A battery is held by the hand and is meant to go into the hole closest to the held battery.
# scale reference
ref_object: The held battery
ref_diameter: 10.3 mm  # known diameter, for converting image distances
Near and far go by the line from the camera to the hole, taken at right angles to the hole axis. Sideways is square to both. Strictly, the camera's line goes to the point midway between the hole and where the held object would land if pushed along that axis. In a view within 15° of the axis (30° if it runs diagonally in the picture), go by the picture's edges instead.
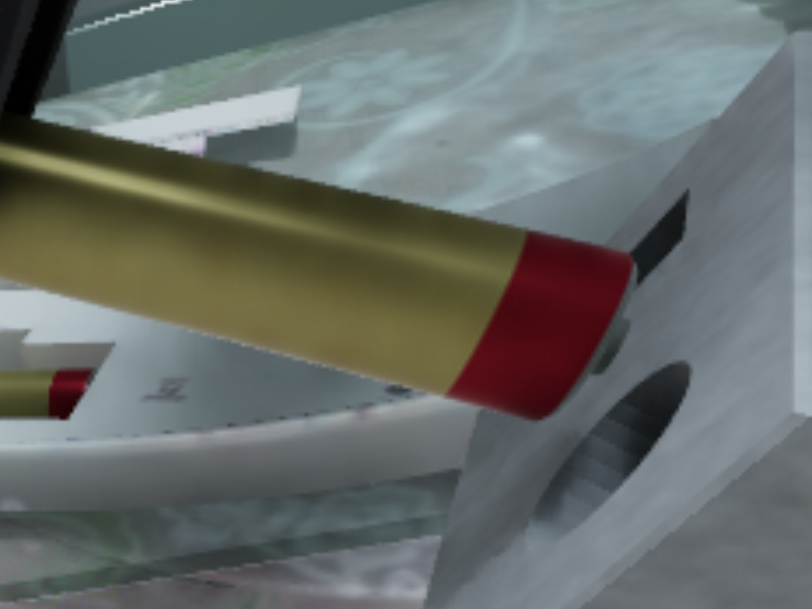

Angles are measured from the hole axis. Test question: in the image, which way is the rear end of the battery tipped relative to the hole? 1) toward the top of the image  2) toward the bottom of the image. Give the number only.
2
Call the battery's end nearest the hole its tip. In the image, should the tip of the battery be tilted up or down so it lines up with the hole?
down
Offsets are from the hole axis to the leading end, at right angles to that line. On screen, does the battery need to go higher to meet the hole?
No
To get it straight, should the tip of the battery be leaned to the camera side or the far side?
Lean it 3° to the far side.
